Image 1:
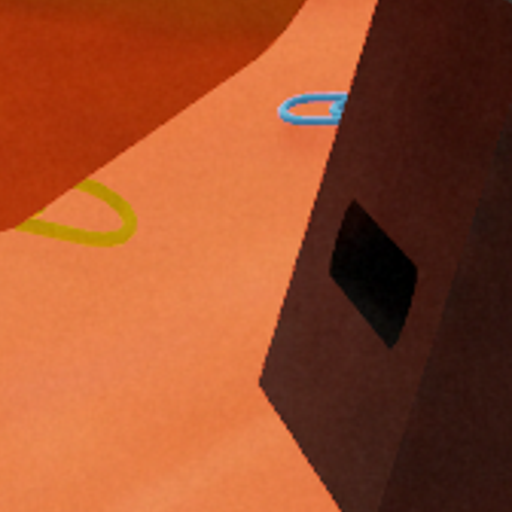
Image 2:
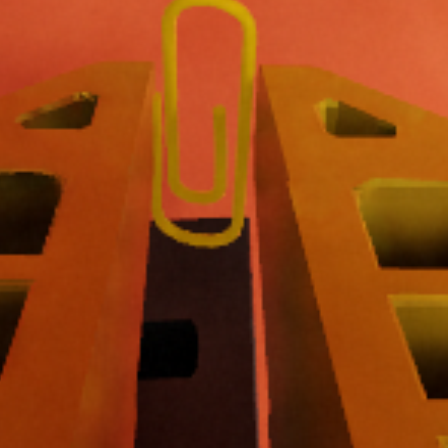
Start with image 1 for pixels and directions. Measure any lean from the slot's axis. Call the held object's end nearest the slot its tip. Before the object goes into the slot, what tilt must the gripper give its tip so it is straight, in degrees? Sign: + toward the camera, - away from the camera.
-3°
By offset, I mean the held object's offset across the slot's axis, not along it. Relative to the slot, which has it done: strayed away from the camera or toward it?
away
